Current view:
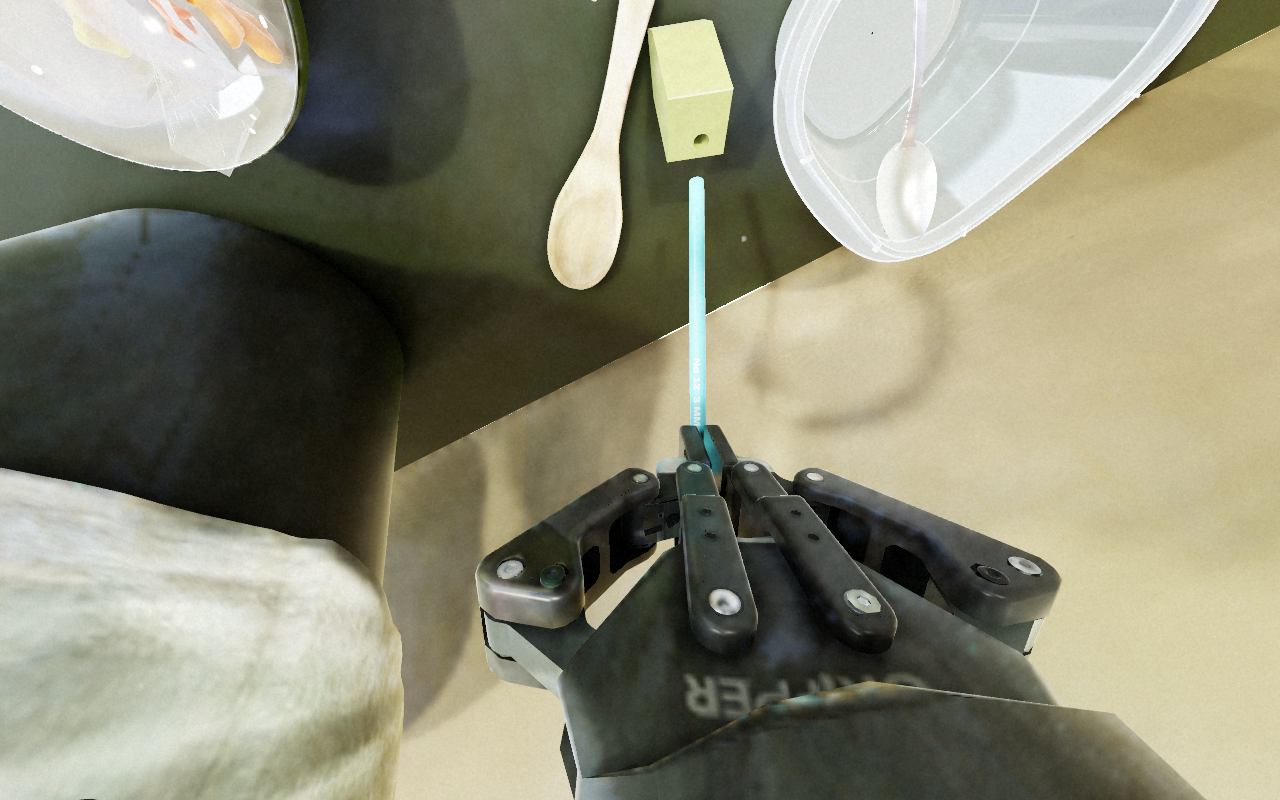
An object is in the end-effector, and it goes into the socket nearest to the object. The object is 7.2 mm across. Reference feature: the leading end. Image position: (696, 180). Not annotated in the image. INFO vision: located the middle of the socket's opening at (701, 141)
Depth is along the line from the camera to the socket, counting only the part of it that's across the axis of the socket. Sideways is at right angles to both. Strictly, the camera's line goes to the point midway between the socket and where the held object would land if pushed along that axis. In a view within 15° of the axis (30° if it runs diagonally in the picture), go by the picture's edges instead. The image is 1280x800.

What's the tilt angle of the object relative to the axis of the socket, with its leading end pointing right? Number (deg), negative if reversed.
+12
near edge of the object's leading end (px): (694, 175)
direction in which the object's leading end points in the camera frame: [0.01, -0.99, 0.11]
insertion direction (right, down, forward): [-0.13, -0.93, 0.33]
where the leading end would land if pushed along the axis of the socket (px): (687, 144)
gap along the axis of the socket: 24.2 mm
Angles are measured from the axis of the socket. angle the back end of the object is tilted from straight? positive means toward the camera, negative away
-10°
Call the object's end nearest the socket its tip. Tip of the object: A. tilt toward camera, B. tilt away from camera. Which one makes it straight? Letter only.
B
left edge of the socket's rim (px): (693, 144)
